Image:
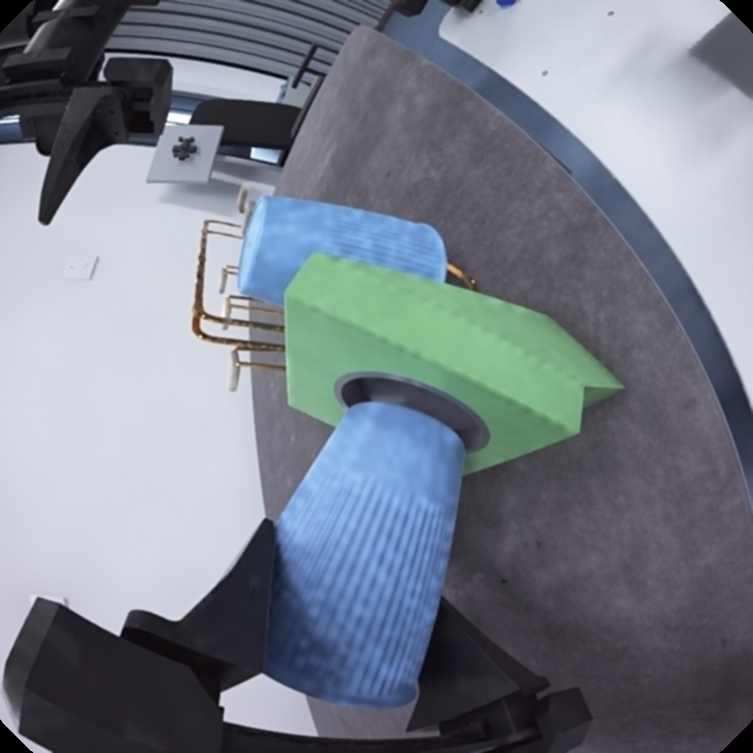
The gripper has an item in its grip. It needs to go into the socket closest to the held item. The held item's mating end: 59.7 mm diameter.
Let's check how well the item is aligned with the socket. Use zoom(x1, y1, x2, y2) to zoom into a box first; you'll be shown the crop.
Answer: zoom(160, 280, 590, 710)
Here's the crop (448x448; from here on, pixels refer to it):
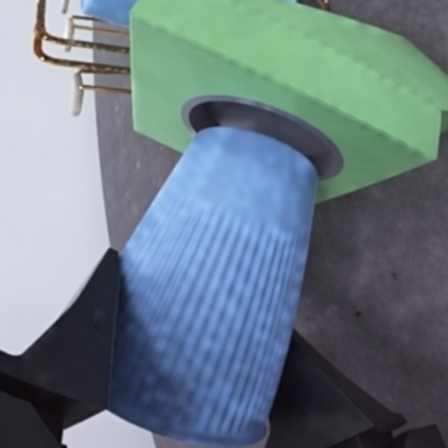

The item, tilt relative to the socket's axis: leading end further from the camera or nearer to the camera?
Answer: Further

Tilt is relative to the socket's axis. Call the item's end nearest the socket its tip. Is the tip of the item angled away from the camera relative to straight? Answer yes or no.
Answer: yes

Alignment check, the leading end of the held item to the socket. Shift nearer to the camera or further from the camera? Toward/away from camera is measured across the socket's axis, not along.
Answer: Nearer

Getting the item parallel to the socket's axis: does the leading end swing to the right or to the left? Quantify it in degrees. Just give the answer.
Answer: Right, 1°

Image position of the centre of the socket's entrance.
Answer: (259,144)

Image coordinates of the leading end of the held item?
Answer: (255,160)

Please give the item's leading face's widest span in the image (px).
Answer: 129 px

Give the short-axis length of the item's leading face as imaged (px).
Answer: 51 px

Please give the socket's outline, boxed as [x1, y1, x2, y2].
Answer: [189, 100, 334, 178]

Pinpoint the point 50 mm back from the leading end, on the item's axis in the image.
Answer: (214,268)

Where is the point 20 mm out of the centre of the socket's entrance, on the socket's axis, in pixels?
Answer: (242,189)

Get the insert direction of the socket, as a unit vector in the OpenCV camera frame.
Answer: [0.36, -0.82, 0.44]

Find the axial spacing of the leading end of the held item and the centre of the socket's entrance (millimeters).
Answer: 2.6 mm

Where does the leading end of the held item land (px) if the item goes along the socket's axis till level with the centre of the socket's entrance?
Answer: (257,155)

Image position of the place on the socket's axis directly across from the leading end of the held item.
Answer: (257,150)

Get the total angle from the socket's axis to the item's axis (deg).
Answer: 3°
